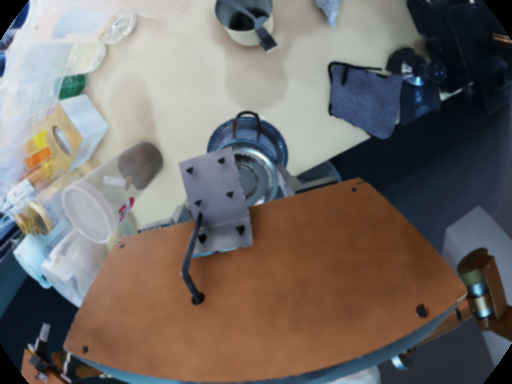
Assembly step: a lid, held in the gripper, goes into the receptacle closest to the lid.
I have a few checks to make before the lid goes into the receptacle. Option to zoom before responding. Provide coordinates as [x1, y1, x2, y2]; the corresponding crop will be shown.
[160, 100, 290, 230]
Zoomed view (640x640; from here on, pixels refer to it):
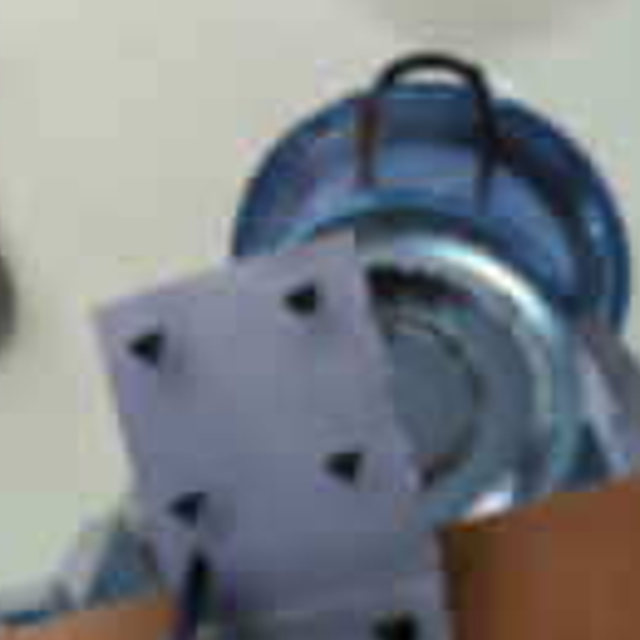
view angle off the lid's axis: 27°
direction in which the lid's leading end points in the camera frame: [-0.07, -0.49, 0.87]
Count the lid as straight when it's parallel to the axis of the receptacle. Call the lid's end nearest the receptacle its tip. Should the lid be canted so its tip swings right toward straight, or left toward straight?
Right
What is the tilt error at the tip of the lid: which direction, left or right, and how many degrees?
Left, 7°
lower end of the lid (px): (382, 401)
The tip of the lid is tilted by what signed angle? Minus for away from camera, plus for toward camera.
-4°
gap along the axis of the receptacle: 7.8 mm
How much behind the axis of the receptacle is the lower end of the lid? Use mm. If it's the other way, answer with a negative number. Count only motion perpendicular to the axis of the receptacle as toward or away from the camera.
+4.4
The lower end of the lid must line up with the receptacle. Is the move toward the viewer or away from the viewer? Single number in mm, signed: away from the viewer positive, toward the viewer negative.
-4.4
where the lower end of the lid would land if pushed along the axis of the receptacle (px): (388, 383)
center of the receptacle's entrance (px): (403, 366)
